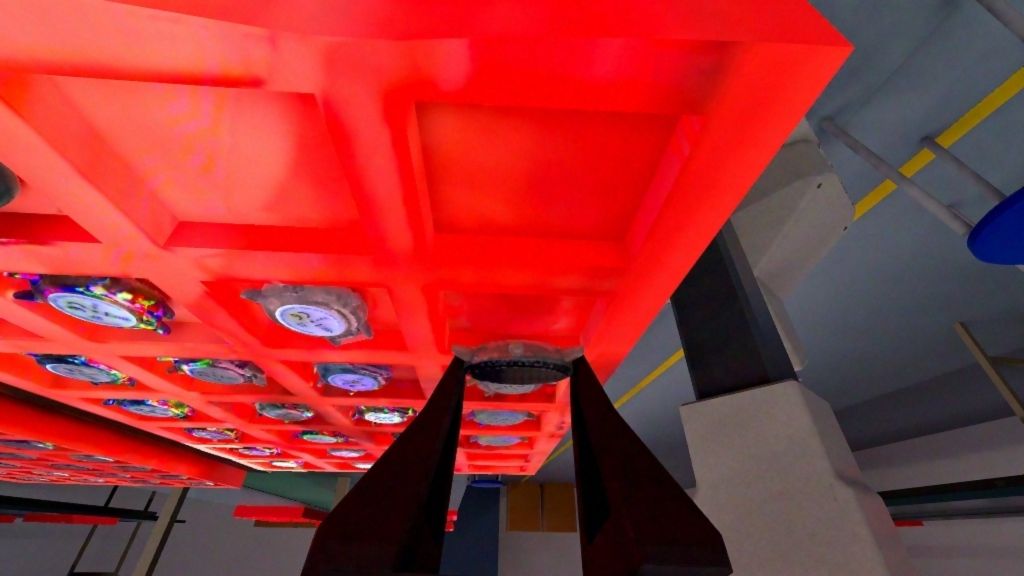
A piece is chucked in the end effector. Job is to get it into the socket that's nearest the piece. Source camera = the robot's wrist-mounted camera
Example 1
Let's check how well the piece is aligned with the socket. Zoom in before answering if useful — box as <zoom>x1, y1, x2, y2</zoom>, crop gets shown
<zoom>310, 150, 680, 520</zoom>
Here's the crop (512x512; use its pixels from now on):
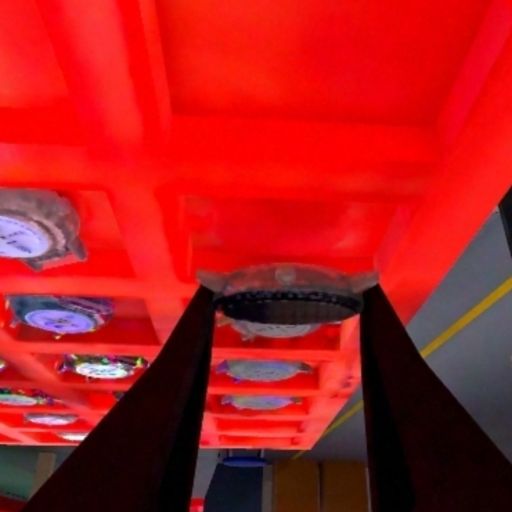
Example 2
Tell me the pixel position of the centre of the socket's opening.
[289, 246]
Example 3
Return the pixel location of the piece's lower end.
[288, 275]
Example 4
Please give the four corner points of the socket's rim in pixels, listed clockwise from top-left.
[171, 193], [420, 203], [377, 285], [188, 279]
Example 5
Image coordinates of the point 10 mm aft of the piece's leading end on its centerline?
[287, 310]
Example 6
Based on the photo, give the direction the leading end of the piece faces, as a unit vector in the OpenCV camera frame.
[0.02, -0.92, 0.40]
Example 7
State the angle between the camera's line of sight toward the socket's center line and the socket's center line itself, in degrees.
62 degrees
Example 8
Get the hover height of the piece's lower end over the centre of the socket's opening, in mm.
13.0 mm
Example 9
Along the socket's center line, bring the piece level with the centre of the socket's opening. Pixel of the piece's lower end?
[288, 236]
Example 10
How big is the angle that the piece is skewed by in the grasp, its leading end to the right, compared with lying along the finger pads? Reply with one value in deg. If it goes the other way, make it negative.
-1
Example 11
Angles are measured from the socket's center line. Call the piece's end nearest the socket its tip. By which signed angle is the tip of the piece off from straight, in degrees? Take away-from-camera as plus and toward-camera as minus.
-10°
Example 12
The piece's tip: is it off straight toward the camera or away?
Toward, by 10°.
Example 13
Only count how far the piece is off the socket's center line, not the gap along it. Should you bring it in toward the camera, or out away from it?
Out away from it
